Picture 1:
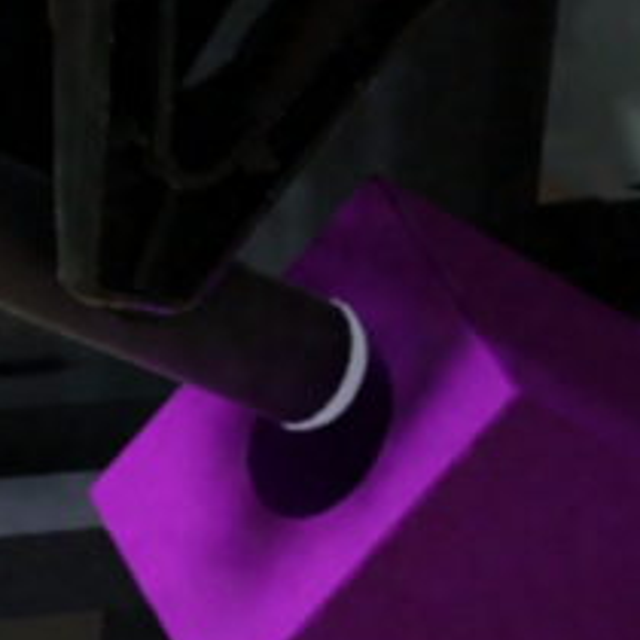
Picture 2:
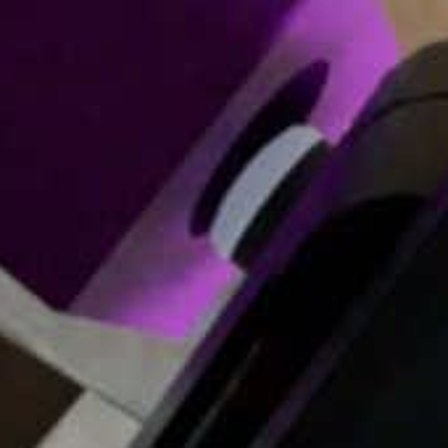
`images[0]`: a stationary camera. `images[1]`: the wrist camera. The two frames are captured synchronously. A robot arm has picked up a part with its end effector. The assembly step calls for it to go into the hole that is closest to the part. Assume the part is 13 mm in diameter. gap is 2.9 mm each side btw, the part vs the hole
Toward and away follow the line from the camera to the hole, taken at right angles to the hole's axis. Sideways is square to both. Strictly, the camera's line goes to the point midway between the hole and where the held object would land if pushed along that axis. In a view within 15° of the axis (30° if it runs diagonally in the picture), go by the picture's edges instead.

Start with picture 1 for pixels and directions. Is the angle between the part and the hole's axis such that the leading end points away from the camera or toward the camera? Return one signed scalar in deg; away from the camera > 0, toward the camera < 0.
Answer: -1

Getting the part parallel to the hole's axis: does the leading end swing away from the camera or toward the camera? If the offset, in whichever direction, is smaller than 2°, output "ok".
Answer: ok

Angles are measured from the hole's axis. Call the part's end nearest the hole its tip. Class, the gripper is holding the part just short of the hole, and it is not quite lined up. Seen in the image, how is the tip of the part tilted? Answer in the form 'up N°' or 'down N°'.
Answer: up 4°

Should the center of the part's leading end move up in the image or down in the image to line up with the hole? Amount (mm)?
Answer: 5.2 mm down

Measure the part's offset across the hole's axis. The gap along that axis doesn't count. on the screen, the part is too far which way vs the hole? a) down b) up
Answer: b
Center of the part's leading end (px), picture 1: (331, 372)
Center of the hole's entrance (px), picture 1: (319, 427)
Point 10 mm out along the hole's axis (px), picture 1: (249, 391)
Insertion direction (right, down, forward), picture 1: [0.66, 0.33, 0.68]
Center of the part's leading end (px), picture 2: (244, 174)
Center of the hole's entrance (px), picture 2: (260, 148)
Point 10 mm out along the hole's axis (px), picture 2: (351, 218)
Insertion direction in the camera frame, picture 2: [-0.80, -0.57, 0.20]
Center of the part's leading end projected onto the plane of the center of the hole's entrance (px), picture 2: (232, 164)
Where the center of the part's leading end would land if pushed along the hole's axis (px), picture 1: (340, 377)

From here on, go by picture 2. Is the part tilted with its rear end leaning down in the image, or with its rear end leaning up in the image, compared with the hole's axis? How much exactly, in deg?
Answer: 0°
